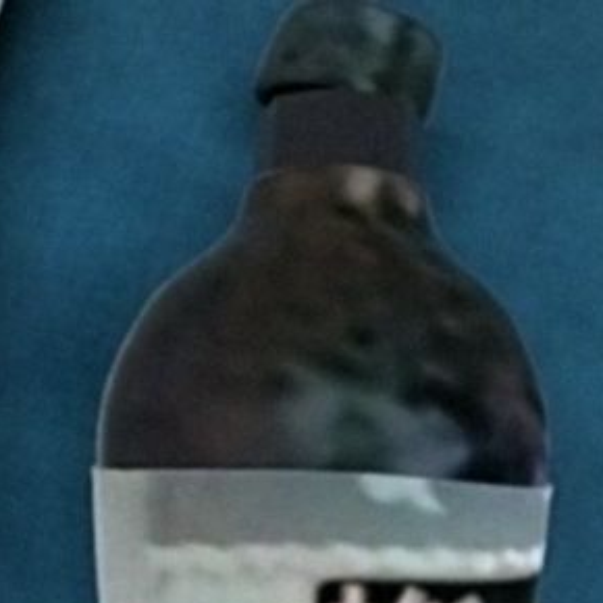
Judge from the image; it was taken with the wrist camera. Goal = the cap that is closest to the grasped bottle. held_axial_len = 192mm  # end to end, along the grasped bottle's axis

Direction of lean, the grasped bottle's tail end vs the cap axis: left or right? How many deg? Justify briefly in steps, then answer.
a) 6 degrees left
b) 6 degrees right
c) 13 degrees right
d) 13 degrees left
Leading end at [340, 118]
50 mm back along its center line: [325, 435]
If it were straight, that would be at [245, 424]
The difference has a component of 79.2 px right
At about 6.91 px/mm, that's 79.2 / 6.91 = 11.5 mm
Its tail end leans asin(11.5 / 50) = 13° that way, so its leading end points left
=> c
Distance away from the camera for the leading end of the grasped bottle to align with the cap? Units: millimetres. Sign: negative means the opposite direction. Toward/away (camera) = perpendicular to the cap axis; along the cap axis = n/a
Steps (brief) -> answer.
Leading end at [340, 118], cap at [336, 113]
Gap along the axis ≈ 5.9 mm
Pushed straight in, it lands at [352, 86]
Its miss has a component of 30.1 px towards the camera
Scale that way ≈ 2.19 px/mm
Offset = 30.1 / 2.19 = 13.7 mm
=> 13.7
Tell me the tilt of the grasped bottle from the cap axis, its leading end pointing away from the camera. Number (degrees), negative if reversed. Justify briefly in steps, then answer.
If it were straight, the grasped bottle would be seen about 69° from end-on
It's seen about 66° from end-on
Its tail end leans 69 - 66 = 3° towards the camera, so its leading end points away from the camera
=> 3
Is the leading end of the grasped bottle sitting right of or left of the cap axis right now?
right
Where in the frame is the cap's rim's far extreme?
[328, 134]
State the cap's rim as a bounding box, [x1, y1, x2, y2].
[261, 82, 411, 142]
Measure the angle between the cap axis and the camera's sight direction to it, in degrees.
69
